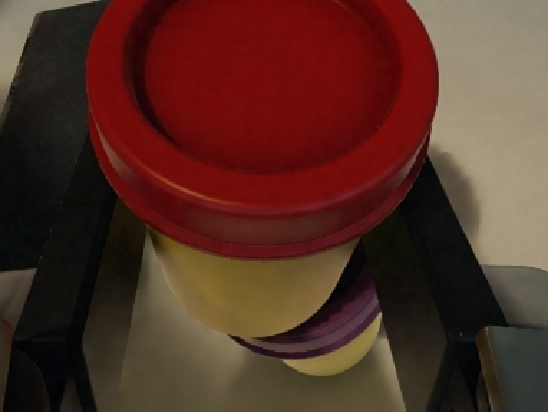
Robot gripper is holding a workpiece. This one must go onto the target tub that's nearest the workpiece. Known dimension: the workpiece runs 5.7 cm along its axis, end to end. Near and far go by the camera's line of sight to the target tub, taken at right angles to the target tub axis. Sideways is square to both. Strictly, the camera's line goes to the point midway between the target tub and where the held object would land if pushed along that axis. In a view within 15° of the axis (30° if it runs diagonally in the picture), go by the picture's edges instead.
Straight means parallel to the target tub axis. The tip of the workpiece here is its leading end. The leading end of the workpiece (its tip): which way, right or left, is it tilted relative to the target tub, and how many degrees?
Left, 12°
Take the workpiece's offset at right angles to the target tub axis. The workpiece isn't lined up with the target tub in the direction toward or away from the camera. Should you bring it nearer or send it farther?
Farther
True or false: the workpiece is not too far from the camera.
True
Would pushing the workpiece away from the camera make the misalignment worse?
No
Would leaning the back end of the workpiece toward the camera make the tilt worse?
Yes
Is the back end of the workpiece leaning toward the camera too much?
Yes
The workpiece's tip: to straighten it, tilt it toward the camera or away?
Toward, by 7°.
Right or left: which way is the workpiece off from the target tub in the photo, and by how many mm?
Left, 7.3 mm
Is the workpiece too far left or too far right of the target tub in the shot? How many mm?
Left, 7.3 mm
